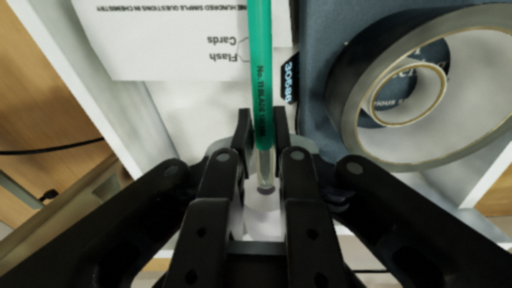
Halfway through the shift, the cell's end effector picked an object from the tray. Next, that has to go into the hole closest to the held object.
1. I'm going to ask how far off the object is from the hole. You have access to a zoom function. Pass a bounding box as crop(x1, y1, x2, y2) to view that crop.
crop(220, 130, 320, 230)
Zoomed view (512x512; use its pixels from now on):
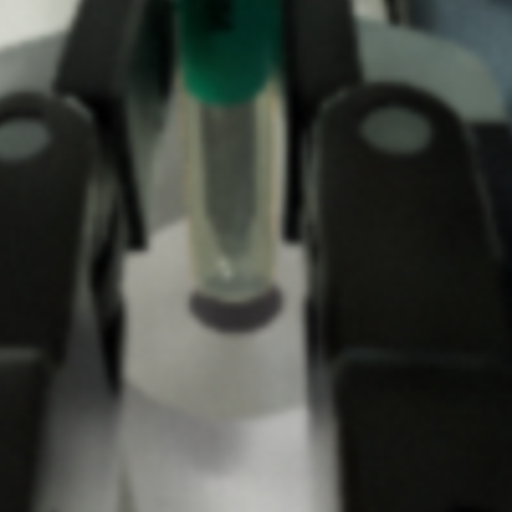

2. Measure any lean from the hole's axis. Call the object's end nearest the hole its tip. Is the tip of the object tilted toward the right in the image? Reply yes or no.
no

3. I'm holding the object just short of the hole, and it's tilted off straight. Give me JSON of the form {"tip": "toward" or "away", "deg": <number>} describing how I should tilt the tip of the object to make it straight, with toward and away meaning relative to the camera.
{"tip": "toward", "deg": 6}

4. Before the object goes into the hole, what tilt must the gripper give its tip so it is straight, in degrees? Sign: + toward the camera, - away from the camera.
+6°

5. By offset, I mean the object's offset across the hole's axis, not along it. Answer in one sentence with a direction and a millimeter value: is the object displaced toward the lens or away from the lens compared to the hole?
It is displaced 2.0 mm toward the lens.

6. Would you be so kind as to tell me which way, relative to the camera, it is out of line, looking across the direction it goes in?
Toward the camera

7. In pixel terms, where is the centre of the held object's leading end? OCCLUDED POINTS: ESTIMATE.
(234, 291)

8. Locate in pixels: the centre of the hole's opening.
(236, 301)

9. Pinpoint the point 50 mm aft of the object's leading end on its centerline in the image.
(225, 45)

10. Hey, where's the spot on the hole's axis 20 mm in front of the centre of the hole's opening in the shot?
(229, 211)

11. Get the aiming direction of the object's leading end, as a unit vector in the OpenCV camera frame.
[0.06, 0.79, 0.62]

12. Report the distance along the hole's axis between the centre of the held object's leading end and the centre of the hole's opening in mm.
4.6 mm

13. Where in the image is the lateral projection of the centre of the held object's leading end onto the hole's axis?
(234, 282)

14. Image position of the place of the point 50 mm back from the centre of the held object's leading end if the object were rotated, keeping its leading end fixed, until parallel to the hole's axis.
(213, 25)

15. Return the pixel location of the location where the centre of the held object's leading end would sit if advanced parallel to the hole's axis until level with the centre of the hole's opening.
(235, 310)

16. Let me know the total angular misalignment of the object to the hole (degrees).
6°
